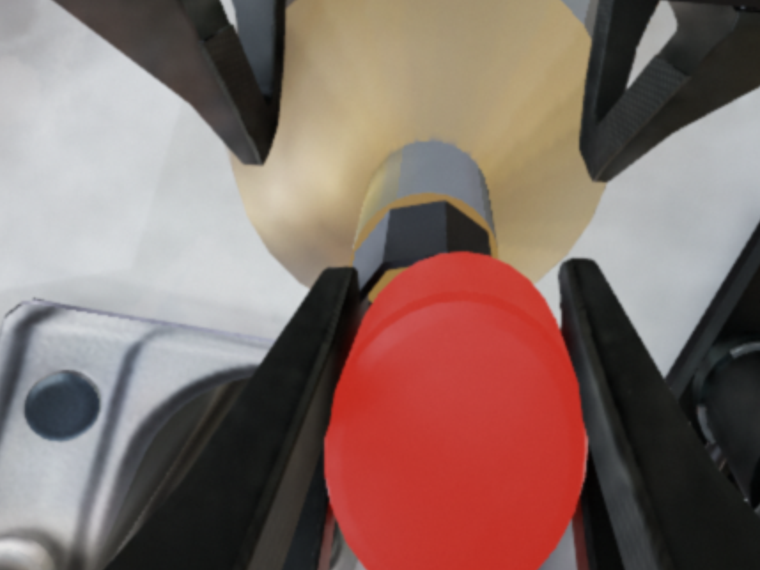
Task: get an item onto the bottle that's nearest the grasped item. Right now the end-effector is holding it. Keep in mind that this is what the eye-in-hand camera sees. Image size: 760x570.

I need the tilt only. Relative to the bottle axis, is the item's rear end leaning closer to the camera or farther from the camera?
closer
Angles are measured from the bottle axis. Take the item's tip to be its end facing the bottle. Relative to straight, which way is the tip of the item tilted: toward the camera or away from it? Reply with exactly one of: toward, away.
away
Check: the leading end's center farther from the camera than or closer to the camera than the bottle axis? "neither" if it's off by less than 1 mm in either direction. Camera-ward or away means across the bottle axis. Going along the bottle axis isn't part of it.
neither
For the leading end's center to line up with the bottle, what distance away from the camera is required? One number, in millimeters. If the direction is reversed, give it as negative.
-0.4
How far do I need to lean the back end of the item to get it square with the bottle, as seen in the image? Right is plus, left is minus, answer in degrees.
2.6°
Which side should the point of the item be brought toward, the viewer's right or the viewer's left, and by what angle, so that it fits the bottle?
The viewer's left, 2.6°
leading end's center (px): (458, 365)
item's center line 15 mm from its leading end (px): (457, 424)
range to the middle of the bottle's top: 11.8 cm
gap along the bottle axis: 6.7 mm
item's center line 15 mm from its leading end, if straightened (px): (463, 460)
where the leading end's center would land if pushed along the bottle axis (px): (457, 331)
